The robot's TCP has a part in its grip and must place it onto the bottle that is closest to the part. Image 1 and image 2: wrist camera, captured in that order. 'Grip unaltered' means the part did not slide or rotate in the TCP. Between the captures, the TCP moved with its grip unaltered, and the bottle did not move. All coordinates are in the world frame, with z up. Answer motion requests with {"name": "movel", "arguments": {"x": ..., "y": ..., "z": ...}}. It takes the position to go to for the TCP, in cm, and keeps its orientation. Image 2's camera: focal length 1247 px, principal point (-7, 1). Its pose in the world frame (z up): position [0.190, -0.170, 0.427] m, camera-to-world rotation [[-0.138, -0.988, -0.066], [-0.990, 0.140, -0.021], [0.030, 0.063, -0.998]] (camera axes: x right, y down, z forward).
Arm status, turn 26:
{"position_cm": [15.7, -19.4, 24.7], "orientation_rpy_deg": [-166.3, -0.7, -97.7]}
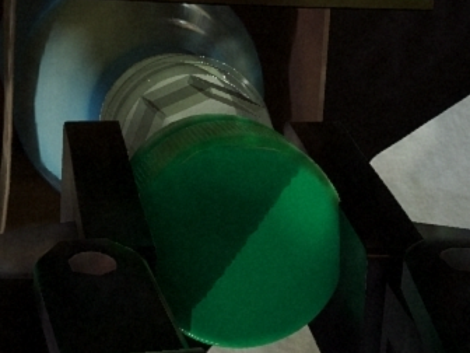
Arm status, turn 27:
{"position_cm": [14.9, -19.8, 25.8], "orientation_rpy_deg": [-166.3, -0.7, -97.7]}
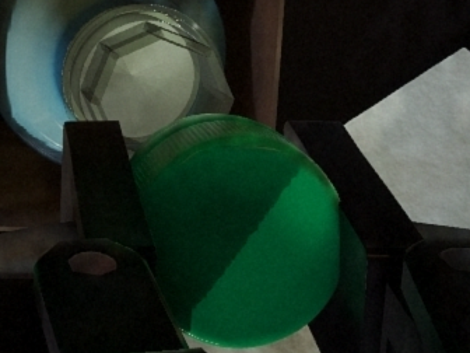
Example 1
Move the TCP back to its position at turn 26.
{"name": "movel", "arguments": {"x": 15.7, "y": -19.4, "z": 24.7}}
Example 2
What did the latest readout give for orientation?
[-166.3, -0.7, -97.7]
